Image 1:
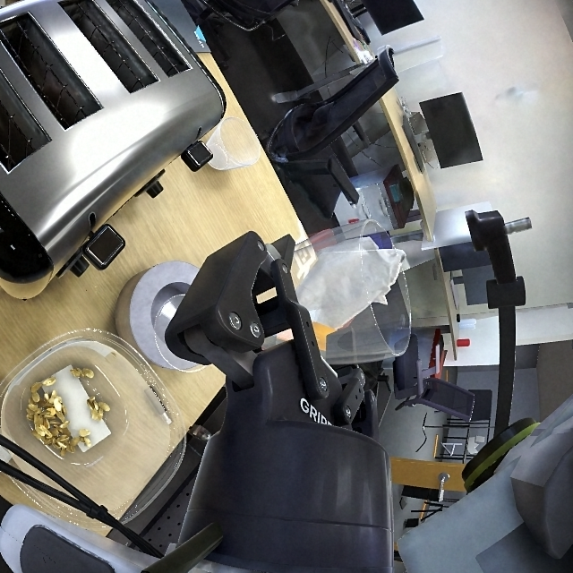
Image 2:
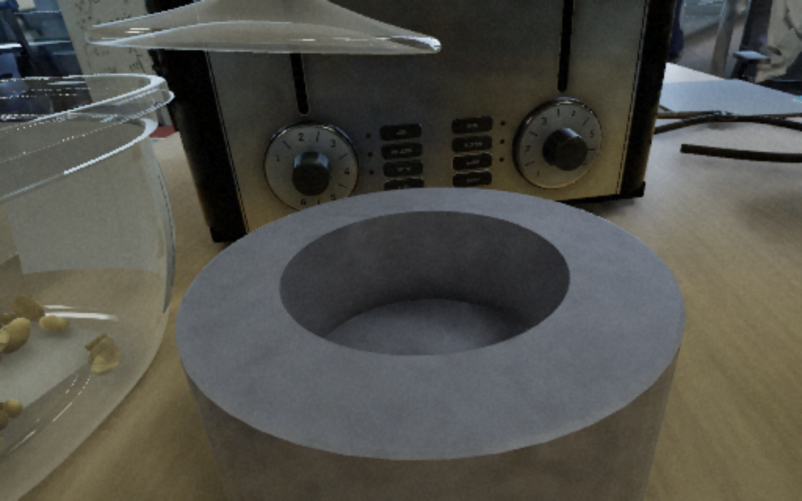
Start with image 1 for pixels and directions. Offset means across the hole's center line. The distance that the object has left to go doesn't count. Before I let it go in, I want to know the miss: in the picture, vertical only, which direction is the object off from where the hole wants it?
Down
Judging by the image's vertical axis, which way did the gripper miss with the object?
Down
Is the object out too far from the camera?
No
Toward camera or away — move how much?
26.1 mm away from the camera.
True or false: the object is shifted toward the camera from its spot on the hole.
True
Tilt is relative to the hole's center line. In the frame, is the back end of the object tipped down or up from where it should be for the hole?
up
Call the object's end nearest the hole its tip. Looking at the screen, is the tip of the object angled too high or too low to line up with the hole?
Too low
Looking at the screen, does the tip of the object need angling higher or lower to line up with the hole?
Higher
